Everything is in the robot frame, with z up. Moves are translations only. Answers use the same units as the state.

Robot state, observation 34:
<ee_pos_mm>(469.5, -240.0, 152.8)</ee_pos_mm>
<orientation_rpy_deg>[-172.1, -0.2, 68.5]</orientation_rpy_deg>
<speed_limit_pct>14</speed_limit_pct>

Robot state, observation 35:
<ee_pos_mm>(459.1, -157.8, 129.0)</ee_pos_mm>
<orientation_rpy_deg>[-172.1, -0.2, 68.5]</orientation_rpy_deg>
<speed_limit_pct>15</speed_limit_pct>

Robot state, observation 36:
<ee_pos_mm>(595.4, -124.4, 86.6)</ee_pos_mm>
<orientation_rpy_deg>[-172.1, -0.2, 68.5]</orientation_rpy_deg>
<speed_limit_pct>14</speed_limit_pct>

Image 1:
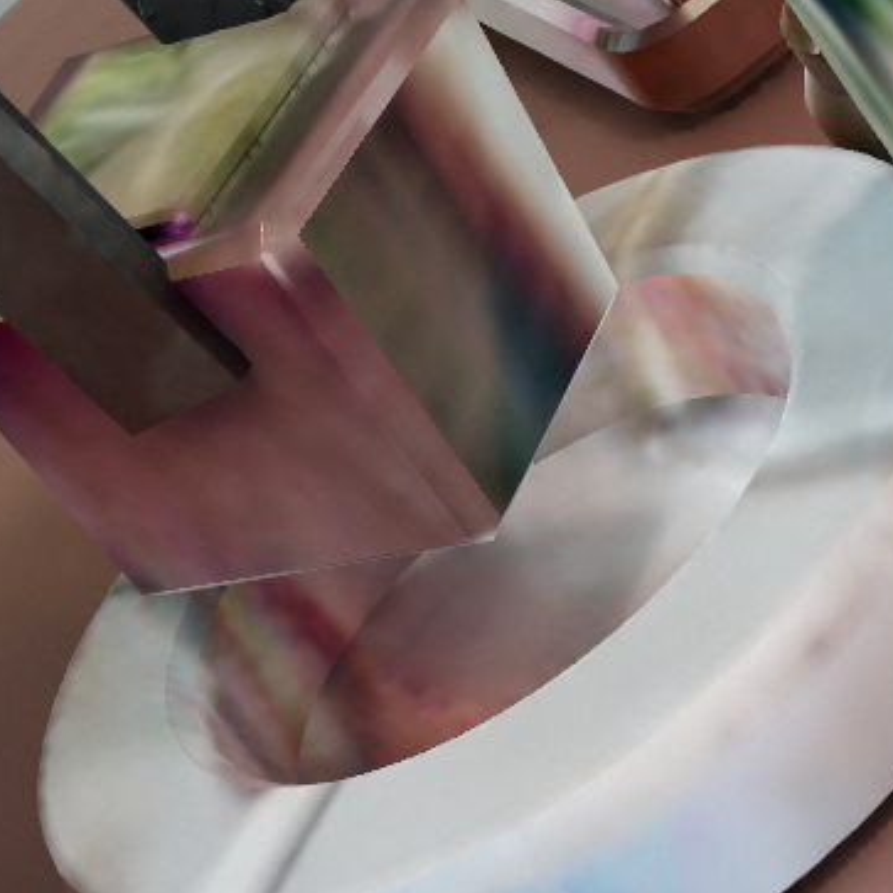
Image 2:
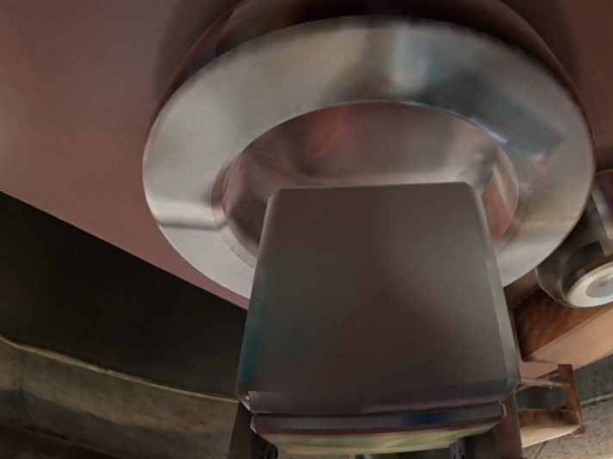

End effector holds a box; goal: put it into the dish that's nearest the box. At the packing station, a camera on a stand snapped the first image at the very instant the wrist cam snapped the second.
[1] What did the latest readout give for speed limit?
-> 14%
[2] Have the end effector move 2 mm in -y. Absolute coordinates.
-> (595.4, -126.4, 86.6)
